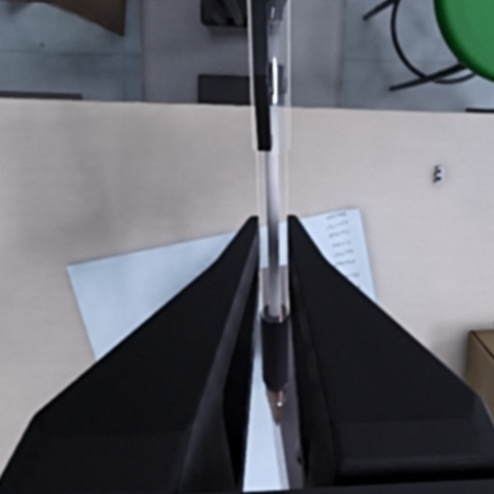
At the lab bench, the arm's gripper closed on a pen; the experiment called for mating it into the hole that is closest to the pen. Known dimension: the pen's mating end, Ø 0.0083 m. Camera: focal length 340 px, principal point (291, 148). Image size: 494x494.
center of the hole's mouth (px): (309, 450)
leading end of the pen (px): (276, 425)
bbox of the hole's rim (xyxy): [294, 432, 324, 470]
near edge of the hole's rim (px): (309, 470)
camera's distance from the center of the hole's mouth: 17.2 cm
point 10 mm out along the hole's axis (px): (311, 437)
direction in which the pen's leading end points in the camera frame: [0.00, 0.96, 0.26]
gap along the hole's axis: 1.4 mm
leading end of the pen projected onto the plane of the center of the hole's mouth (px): (276, 427)
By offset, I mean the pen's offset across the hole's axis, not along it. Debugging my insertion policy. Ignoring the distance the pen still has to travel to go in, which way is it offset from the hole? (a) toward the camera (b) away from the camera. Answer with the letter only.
b
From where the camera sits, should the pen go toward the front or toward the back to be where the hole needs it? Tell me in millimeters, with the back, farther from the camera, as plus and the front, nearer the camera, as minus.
-6.1 mm
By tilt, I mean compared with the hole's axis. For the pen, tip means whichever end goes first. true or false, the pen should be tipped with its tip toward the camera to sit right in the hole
false
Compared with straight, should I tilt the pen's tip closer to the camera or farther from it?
Farther from the camera.
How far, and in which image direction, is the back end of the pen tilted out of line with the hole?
3° to the left
